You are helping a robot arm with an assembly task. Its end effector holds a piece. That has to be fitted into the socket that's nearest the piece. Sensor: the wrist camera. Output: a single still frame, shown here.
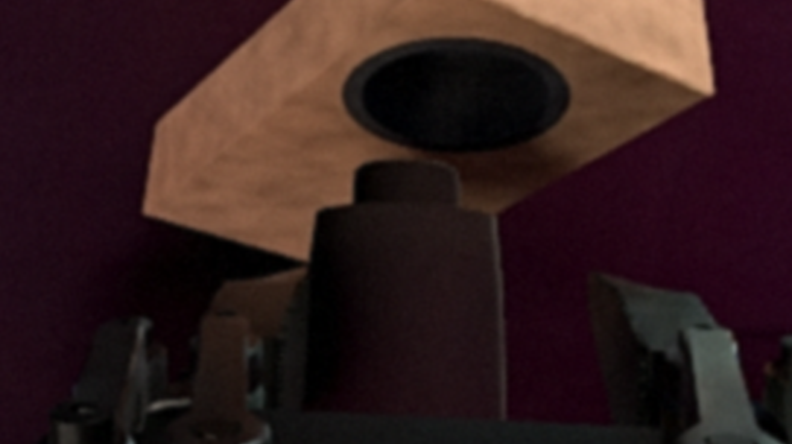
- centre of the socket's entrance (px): (455, 99)
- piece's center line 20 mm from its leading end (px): (404, 279)
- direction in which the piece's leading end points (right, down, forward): [0.03, -0.96, 0.29]
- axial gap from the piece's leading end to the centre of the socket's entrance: 10.9 mm
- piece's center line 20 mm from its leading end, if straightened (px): (403, 271)
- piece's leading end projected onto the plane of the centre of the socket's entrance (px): (408, 114)
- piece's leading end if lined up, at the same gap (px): (455, 153)

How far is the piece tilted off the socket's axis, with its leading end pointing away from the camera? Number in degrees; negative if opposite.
-17.5

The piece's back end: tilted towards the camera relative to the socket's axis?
no

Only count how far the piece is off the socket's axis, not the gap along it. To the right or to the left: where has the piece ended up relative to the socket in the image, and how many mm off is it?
To the left, 8.6 mm

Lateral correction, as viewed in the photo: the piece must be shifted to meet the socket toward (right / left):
Right

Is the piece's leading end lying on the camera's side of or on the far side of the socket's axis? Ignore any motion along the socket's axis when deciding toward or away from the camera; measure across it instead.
far side

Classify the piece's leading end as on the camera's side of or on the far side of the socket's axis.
far side
